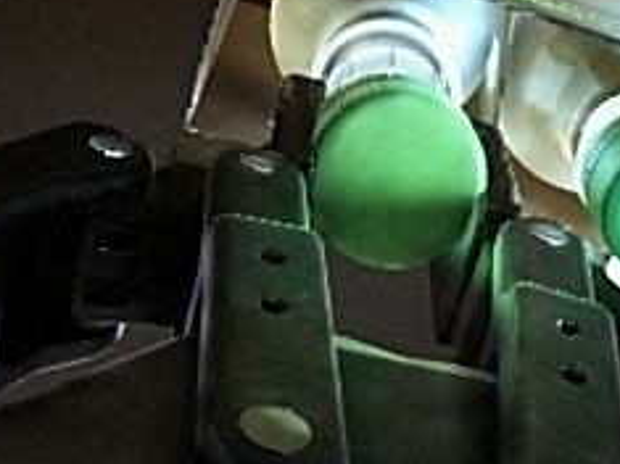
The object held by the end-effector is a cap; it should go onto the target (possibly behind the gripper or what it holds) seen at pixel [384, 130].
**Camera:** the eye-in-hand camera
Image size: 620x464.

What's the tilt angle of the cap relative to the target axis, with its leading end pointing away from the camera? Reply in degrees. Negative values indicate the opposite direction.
8

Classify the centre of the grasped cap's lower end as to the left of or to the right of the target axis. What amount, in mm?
0 mm

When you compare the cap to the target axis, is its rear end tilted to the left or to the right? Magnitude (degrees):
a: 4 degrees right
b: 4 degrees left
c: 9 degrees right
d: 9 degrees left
a

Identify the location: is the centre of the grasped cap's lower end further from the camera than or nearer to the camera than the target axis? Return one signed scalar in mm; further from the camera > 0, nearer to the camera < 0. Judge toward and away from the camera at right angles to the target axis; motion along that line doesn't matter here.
1

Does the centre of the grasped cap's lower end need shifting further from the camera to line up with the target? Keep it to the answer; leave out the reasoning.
no
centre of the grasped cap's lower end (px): (387, 156)
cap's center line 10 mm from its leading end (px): (392, 171)
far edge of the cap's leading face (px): (390, 239)
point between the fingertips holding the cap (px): (377, 154)
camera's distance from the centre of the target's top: 18.2 cm
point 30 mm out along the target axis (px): (386, 204)
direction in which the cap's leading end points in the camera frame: [-0.10, -0.20, 0.97]
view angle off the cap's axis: 12 degrees
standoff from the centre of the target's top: 8 mm
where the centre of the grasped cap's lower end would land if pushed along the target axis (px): (387, 139)
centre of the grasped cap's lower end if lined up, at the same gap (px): (385, 147)
